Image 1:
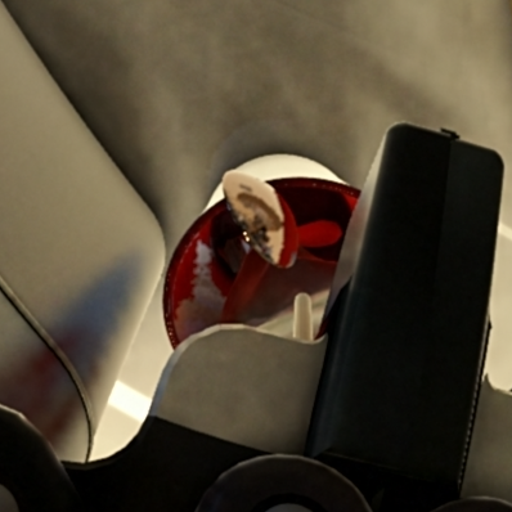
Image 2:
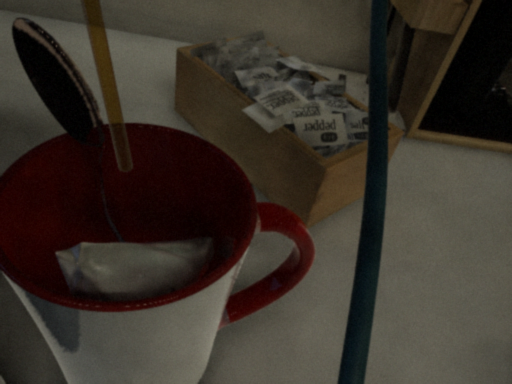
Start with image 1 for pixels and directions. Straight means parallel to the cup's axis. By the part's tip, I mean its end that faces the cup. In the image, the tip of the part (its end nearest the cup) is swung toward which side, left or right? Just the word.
right

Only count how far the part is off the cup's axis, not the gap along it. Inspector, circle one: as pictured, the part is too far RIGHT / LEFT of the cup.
Right

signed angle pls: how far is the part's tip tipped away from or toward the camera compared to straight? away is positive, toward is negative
+9°

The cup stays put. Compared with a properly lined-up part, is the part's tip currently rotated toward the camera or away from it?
The tip is rotated 9° away from the camera.

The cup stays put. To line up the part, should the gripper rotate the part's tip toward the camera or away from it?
Rotate the tip 9° toward the camera.

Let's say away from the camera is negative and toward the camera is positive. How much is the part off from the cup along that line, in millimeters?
+6.2 mm
